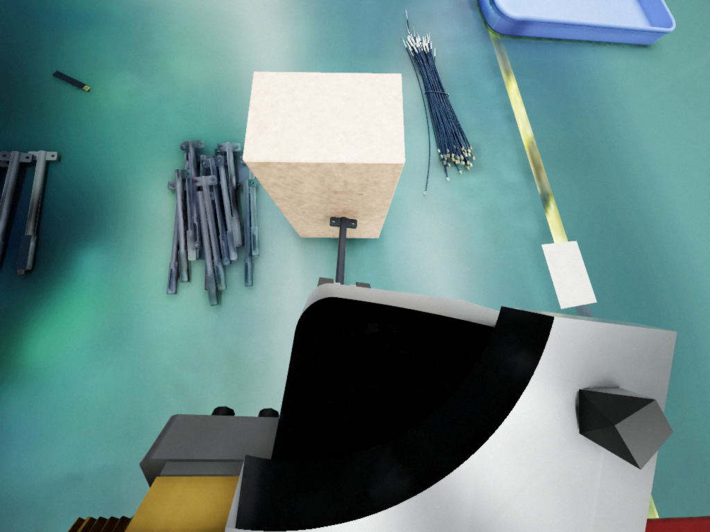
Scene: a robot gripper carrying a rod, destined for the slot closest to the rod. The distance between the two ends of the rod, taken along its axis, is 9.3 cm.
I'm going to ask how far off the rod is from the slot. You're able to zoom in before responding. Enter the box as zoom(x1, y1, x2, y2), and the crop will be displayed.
zoom(270, 200, 400, 330)
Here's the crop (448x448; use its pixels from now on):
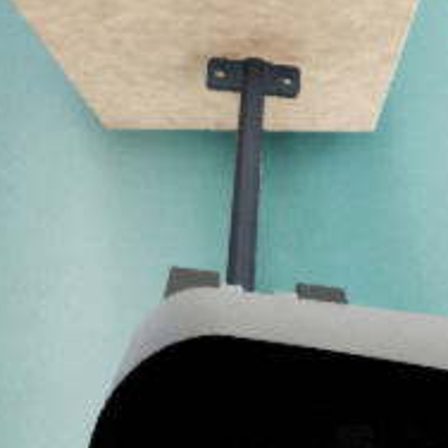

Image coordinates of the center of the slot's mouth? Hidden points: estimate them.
[267, 56]

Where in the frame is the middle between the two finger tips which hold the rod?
[242, 367]

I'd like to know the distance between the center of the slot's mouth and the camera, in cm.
14.9 cm

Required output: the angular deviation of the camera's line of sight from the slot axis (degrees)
66°

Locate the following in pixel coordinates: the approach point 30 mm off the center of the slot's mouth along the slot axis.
[264, 204]

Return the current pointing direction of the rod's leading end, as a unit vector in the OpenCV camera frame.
[0.02, -0.86, 0.51]

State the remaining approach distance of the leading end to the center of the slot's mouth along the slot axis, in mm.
2.2 mm

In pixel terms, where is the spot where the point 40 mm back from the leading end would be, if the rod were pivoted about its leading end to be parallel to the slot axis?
[250, 265]

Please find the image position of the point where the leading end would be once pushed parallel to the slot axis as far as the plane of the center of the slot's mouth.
[254, 52]

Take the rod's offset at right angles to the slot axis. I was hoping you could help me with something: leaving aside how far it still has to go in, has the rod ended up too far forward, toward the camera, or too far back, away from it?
forward

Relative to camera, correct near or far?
Far

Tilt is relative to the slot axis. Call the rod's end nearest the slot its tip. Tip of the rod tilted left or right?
Right

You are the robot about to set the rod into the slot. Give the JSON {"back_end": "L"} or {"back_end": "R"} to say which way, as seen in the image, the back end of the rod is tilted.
{"back_end": "L"}

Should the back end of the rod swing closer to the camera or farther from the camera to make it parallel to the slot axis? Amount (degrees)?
Farther, 19°
